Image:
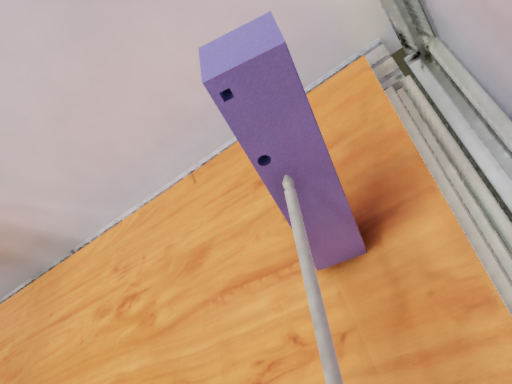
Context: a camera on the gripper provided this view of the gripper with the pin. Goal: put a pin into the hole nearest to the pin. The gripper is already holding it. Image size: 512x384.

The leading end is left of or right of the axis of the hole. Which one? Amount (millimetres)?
9.3 mm right
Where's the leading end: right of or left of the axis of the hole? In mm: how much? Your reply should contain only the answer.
9.3 mm right
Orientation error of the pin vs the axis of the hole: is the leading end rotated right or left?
right
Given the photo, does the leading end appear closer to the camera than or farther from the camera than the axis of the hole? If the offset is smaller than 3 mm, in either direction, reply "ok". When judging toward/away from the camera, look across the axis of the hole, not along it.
farther
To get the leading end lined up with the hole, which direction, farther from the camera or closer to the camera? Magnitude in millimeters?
6.2 mm closer
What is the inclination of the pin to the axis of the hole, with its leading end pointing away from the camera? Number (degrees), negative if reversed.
-1
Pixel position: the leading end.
(286, 175)
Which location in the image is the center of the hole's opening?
(264, 160)
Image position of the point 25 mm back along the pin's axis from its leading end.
(294, 210)
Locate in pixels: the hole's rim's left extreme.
(257, 162)
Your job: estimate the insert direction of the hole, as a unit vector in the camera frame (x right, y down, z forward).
[-0.15, -0.70, 0.70]
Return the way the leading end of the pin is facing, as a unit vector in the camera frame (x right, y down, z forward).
[-0.11, -0.72, 0.68]
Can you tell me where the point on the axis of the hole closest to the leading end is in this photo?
(267, 172)
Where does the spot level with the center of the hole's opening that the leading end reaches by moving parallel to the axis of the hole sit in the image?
(282, 163)
